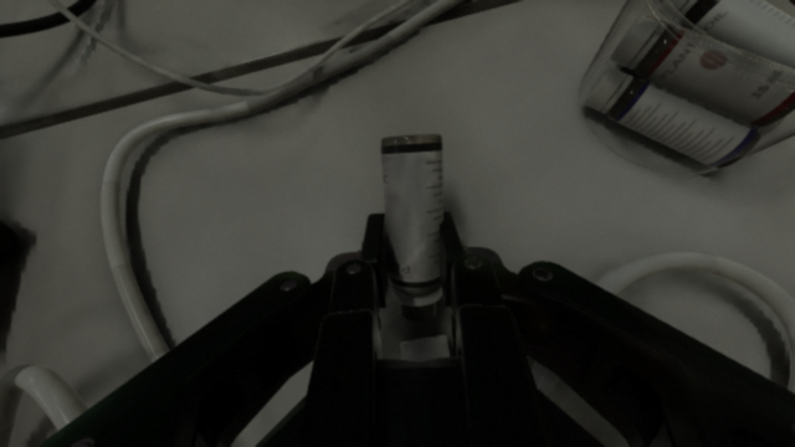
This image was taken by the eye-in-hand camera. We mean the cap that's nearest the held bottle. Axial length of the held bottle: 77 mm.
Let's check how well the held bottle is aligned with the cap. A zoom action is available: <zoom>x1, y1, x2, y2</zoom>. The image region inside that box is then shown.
<zoom>280, 180, 510, 410</zoom>
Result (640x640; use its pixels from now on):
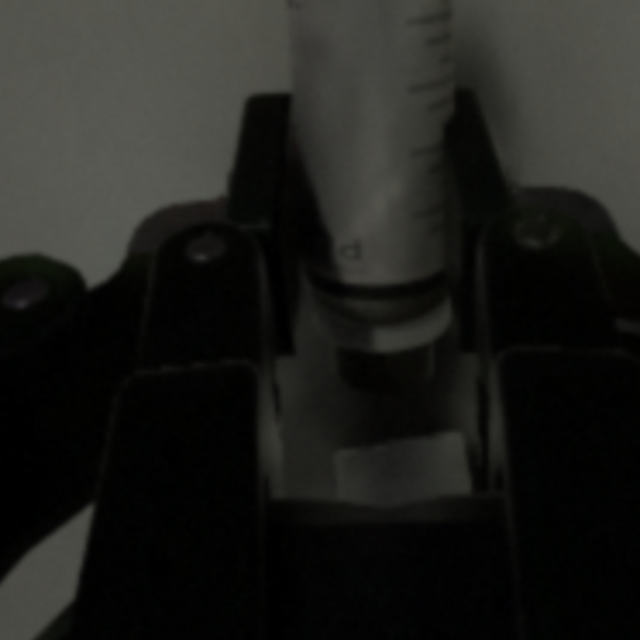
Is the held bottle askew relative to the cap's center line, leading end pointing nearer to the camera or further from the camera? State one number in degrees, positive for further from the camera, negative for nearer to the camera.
34.1
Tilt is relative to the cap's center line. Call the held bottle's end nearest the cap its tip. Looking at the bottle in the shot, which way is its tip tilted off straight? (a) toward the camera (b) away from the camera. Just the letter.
b
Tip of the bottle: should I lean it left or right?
Right.
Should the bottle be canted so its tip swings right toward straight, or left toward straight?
Right
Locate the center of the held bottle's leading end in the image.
[383, 367]
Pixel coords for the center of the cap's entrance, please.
[397, 443]
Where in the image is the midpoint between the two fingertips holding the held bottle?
[364, 141]
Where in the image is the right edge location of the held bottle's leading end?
[433, 364]
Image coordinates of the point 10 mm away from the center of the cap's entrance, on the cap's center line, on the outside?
[386, 381]
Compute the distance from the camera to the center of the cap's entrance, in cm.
14.8 cm
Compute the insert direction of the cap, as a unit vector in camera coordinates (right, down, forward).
[0.15, 0.93, -0.34]
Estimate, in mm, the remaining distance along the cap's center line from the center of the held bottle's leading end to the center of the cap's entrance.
12.1 mm
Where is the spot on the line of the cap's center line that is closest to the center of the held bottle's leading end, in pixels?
[384, 369]
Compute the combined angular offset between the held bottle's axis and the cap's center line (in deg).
34.6
